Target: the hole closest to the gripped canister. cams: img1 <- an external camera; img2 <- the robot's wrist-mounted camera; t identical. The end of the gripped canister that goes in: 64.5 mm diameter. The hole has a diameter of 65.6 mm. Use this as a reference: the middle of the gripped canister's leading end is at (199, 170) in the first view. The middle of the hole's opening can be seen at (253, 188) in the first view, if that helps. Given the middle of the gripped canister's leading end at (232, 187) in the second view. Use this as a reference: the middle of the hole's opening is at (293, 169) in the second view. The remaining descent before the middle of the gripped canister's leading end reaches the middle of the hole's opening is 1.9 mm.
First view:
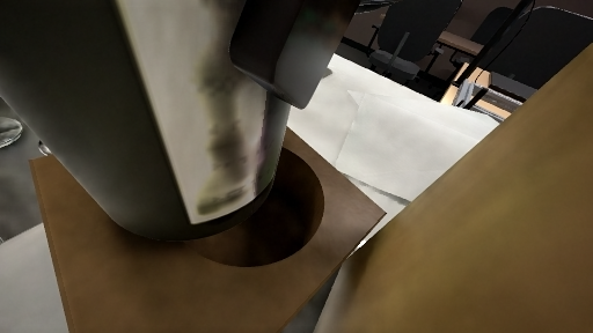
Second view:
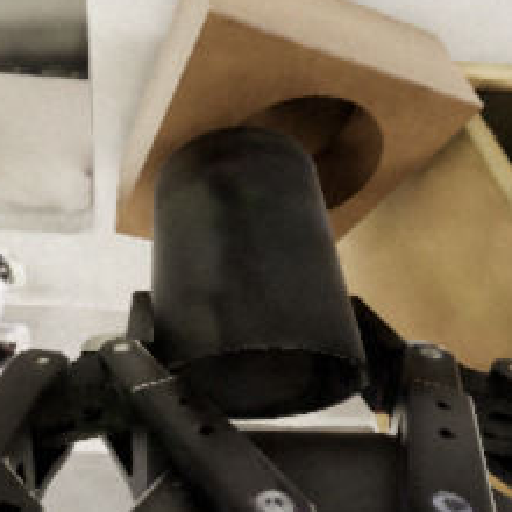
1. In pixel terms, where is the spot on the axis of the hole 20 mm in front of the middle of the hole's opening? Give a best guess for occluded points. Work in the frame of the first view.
(258, 156)
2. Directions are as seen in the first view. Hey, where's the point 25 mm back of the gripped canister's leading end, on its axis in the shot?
(190, 123)
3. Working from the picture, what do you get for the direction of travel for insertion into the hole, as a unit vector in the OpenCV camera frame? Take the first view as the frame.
[-0.23, 0.67, 0.70]
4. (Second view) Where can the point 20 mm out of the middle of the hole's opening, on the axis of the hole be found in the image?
(302, 207)
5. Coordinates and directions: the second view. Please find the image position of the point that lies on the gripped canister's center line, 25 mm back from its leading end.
(237, 236)
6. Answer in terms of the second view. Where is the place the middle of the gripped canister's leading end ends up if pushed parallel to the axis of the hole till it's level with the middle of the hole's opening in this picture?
(231, 183)
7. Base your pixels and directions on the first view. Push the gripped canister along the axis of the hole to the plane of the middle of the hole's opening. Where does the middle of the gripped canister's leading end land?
(199, 173)
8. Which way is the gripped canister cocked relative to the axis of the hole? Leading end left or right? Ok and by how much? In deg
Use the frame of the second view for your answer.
1 degree right
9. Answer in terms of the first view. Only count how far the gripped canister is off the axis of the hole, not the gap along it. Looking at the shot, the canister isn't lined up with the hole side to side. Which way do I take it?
Right
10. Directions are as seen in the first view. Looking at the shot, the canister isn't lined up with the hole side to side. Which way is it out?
Left
